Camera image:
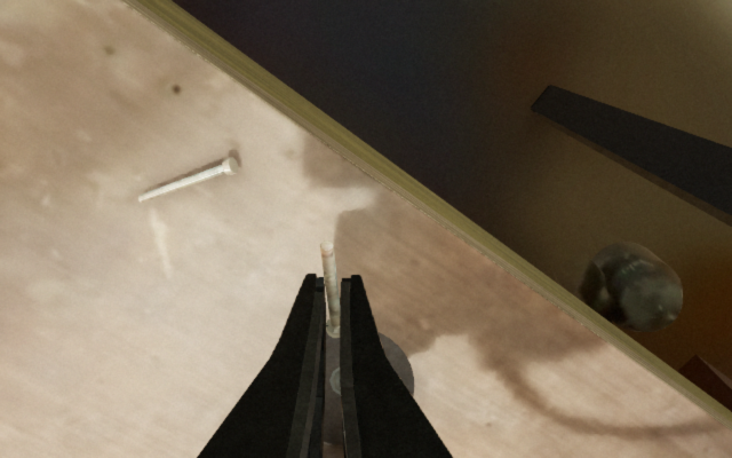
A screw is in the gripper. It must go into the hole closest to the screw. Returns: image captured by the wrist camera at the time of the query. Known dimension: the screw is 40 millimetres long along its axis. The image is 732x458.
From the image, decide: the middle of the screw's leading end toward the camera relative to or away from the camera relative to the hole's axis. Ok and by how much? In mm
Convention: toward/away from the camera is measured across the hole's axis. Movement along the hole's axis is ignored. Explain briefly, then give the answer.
Leading end at (336,329), hole at (348,380)
Gap along the axis ≈ 21.0 mm
Pushed straight in, it lands at (339,364)
Its miss has a component of 16.1 px away from the camera
Scale that way ≈ 2.68 px/mm
Offset = 16.1 / 2.68 = 6.0 mm
Answer: 6.0 mm away
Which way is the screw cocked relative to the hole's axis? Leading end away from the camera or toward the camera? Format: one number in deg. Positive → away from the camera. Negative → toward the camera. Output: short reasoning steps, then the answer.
If it were straight, the screw would be seen about 34° from end-on
It's seen about 32° from end-on
Its back end leans 34 - 32 = 2° toward the camera, so its leading end points away from the camera
Answer: 2
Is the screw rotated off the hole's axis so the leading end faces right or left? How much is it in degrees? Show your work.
Leading end at (336,329)
30 mm back along its center line: (329,270)
If it were straight, that would be at (332,266)
The difference has a component of 2.8 px left
At about 3.7 px/mm, that's 2.8 / 3.7 = 0.8 mm
Its back end leans asin(0.8 / 30) = 2° that way, so its leading end points right
Answer: 2 degrees right
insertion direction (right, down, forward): [0.00, 0.70, 0.71]
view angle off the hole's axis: 29 degrees
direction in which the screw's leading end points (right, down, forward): [0.03, 0.67, 0.74]
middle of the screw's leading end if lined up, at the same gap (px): (346,345)
